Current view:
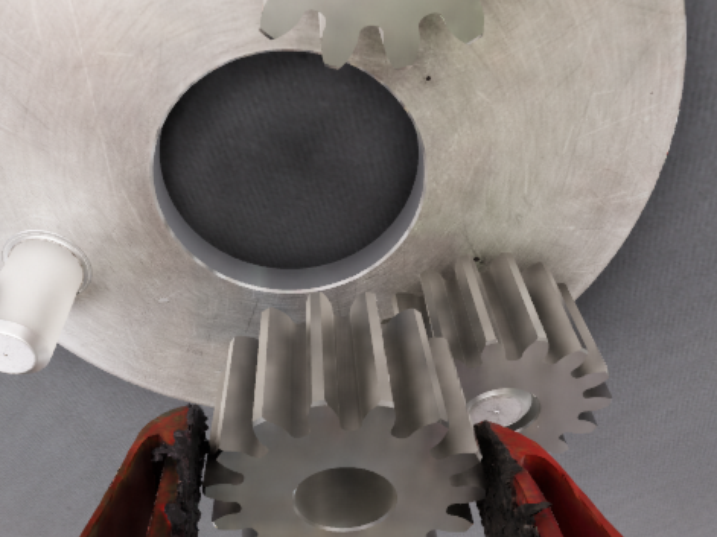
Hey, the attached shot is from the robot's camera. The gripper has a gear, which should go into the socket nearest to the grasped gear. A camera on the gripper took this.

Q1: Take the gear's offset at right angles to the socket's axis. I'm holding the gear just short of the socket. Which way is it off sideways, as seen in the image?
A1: Right.
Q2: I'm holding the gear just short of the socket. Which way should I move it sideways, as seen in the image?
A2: Left.
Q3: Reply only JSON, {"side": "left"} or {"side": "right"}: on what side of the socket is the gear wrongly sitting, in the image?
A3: {"side": "right"}
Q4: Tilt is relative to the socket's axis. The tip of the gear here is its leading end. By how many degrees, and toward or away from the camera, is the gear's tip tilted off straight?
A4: 6 degrees, away from the camera.
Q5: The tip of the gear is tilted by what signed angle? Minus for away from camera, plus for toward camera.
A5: -6°
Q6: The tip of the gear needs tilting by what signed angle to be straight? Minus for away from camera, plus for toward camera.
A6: +6°
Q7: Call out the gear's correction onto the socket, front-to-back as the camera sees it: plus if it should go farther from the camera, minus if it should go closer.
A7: -24.2 mm
